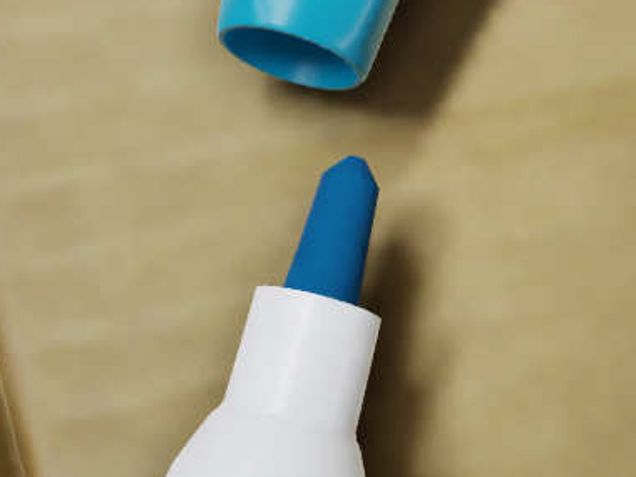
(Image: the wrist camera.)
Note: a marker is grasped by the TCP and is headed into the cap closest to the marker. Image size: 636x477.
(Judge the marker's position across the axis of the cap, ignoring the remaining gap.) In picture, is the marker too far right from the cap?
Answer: Yes
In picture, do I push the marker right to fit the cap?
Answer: No
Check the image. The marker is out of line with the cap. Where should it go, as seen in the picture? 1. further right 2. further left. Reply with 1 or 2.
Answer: 2
